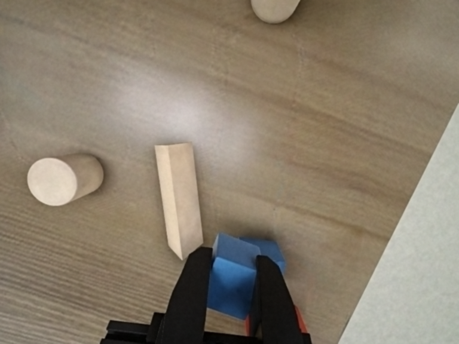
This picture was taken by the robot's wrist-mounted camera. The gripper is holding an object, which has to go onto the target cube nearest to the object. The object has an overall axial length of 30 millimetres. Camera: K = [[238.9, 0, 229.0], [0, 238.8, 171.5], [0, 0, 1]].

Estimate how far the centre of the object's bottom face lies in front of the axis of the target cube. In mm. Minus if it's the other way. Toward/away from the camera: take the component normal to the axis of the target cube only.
+18

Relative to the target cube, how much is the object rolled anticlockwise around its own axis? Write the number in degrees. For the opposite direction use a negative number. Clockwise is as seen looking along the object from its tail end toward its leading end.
-13

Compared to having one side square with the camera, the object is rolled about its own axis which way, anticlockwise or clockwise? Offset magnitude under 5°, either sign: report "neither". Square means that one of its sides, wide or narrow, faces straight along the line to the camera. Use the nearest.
clockwise

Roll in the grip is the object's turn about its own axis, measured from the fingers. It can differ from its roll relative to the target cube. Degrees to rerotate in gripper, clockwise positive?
-14°

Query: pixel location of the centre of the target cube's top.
(259, 280)

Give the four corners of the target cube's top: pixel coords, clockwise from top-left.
(241, 255), (286, 262), (277, 303), (233, 298)

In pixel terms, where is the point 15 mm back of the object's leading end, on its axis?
(231, 272)

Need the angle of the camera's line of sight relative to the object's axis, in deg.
30°

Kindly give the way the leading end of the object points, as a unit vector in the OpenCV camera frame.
[0.00, -0.17, 0.99]

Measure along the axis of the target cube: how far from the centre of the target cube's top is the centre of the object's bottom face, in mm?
1 mm

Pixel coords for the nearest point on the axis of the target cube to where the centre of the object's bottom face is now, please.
(259, 281)

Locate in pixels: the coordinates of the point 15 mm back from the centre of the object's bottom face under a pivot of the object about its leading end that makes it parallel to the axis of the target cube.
(231, 272)

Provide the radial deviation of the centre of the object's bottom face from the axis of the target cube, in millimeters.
24 mm
